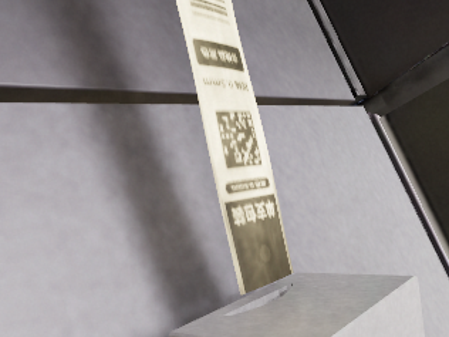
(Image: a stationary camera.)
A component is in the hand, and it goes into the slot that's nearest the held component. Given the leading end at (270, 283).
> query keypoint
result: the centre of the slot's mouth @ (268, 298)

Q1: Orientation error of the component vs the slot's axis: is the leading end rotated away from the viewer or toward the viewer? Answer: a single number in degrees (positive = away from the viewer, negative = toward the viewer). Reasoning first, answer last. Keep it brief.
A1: If it were straight, the component would be seen about 77° from end-on
It's seen about 81° from end-on
Its rear end leans 81 - 77 = 4° away from the viewer, so its leading end points toward the viewer
So: -4

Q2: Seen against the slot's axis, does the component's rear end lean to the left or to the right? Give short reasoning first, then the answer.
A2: Leading end at (270, 283)
50 mm back along its center line: (234, 111)
If it were straight, that would be at (247, 107)
The difference has a component of 12.9 px to the left
At about 3.52 px/mm, that's 12.9 / 3.52 = 3.7 mm
Its rear end leans asin(3.7 / 50) = 4° that way, so its leading end points to the right
So: left
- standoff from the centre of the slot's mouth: 3.3 mm
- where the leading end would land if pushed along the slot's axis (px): (272, 294)
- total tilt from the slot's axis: 6°
